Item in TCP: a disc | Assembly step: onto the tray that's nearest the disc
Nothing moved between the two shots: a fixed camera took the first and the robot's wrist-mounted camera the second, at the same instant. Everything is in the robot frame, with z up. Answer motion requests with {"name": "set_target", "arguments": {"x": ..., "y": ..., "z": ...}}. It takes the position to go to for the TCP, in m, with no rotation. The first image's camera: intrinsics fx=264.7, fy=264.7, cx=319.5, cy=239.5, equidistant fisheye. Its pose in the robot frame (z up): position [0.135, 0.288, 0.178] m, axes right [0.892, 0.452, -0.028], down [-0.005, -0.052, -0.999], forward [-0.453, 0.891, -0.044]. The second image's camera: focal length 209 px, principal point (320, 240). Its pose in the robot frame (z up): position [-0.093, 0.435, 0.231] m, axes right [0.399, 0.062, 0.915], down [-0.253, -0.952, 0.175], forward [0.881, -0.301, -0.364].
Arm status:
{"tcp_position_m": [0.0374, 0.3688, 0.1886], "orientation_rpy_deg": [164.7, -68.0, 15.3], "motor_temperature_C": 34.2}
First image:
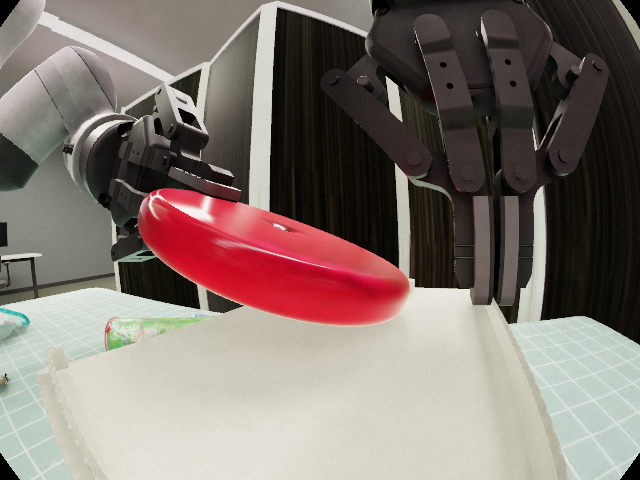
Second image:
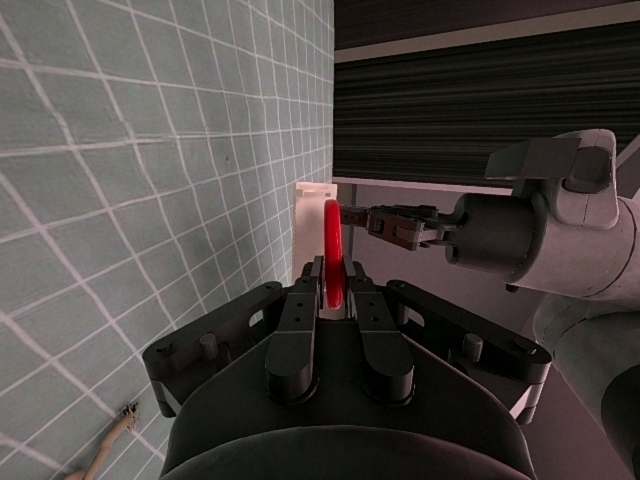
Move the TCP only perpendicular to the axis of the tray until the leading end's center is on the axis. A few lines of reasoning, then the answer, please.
Now at [0.0374, 0.3688, 0.1886]
Move by [0.0303, -0.0102, 0.0000]
x: 0.0374 + 0.0303 = 0.0677
y: 0.3688 - 0.0102 = 0.3586
z: 0.1886 + 0.0000 = 0.1886
Answer: {"name": "set_target", "arguments": {"x": 0.0677, "y": 0.3586, "z": 0.1886}}
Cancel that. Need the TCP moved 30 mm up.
{"name": "set_target", "arguments": {"x": 0.0374, "y": 0.3688, "z": 0.2186}}
